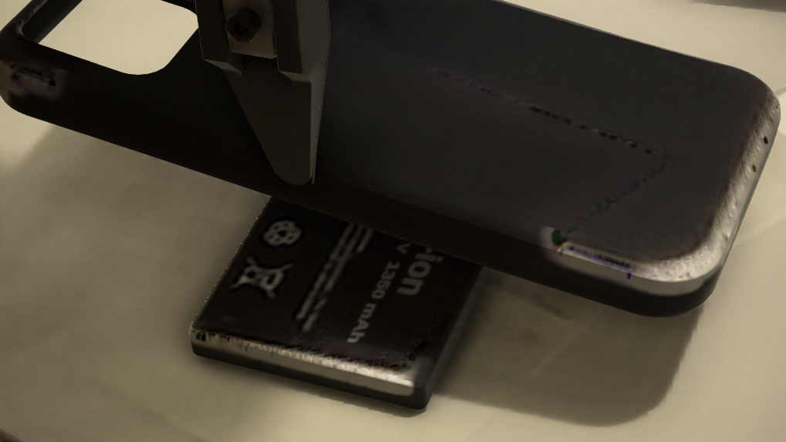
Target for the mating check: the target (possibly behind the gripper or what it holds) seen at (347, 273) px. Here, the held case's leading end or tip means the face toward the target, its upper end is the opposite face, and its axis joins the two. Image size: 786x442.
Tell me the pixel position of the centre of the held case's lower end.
[385, 113]
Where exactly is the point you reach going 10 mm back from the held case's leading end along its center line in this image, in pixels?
[389, 76]
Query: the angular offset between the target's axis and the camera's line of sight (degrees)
46°
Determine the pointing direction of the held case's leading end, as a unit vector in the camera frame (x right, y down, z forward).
[-0.09, 0.74, 0.67]
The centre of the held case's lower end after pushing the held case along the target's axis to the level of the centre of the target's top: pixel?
[392, 192]
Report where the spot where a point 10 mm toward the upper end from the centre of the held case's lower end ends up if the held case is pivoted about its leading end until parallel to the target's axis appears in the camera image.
[381, 76]
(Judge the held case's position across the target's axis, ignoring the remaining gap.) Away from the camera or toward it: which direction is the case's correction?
Toward the camera.
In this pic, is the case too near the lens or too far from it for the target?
Too far
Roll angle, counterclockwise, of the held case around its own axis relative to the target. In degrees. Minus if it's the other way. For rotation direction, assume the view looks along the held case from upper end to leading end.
0
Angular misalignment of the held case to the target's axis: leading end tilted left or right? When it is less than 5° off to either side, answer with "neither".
Left
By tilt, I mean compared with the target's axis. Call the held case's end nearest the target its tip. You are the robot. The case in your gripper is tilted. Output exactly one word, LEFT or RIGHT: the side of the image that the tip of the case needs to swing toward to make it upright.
RIGHT
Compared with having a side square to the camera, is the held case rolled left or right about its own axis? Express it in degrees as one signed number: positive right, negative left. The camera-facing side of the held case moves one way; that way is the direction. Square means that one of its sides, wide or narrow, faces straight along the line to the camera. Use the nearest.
-17
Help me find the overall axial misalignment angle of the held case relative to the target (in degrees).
9°
